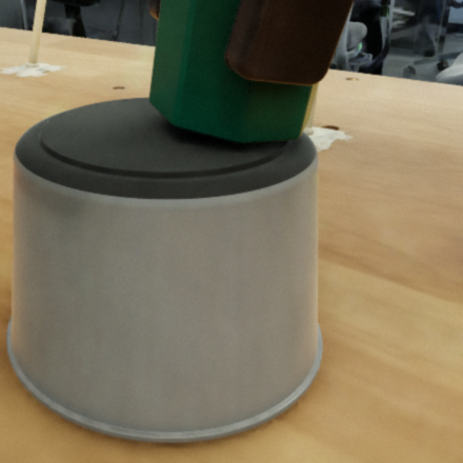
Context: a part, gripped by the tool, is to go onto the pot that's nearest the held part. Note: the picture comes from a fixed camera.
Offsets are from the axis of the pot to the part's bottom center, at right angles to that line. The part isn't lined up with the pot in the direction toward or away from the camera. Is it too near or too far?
Too far
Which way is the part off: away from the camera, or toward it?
away
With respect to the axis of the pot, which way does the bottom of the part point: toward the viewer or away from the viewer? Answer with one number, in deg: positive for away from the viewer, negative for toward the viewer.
5
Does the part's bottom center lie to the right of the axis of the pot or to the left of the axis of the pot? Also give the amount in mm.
15.9 mm right
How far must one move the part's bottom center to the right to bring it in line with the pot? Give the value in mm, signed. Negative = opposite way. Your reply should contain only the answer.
-15.9
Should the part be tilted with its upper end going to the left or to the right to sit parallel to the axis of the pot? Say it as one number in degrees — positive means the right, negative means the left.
-7
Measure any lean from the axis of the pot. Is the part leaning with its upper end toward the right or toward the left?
Its upper end is leaning toward the right.
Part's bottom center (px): (228, 111)
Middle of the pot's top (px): (163, 127)
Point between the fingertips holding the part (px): (222, 50)
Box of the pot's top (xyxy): [39, 96, 292, 172]
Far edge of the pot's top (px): (169, 96)
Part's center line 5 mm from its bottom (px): (232, 92)
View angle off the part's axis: 70 degrees
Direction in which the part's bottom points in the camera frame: [-0.10, 0.89, 0.45]
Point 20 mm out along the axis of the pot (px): (164, 46)
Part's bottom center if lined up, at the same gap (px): (163, 112)
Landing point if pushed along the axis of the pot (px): (227, 125)
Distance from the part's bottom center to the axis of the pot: 16.1 mm
